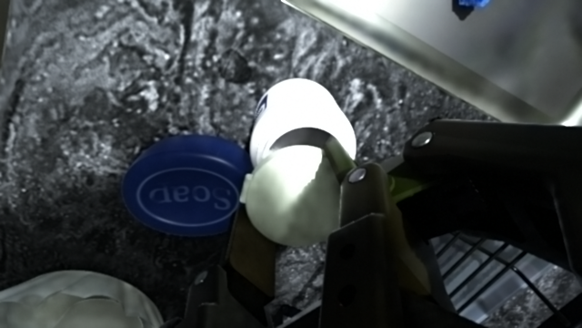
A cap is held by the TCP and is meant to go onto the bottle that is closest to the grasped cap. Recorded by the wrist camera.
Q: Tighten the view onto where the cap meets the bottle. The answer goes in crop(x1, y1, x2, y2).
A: crop(200, 70, 400, 270)
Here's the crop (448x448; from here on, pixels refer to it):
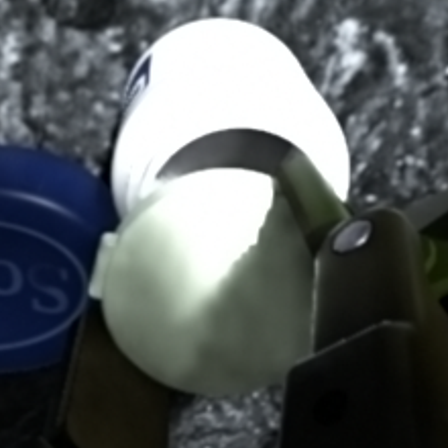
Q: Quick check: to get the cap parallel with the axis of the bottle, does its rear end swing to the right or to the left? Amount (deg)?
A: 0°
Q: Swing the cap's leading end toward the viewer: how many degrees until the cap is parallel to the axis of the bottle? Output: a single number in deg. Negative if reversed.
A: 0
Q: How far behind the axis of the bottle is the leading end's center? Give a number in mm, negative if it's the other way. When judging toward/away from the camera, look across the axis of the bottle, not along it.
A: 10
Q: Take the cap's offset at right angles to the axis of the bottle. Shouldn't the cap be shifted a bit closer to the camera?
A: Yes
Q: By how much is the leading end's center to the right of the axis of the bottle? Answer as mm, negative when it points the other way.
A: -5
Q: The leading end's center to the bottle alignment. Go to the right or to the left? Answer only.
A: right
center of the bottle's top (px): (237, 214)
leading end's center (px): (221, 277)
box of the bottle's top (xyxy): [137, 117, 337, 300]
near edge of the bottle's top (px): (221, 118)
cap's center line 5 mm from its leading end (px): (223, 291)
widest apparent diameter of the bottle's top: 201 px
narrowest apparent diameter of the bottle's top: 182 px
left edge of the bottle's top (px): (137, 232)
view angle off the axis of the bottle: 26°
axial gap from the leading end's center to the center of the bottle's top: 4 mm
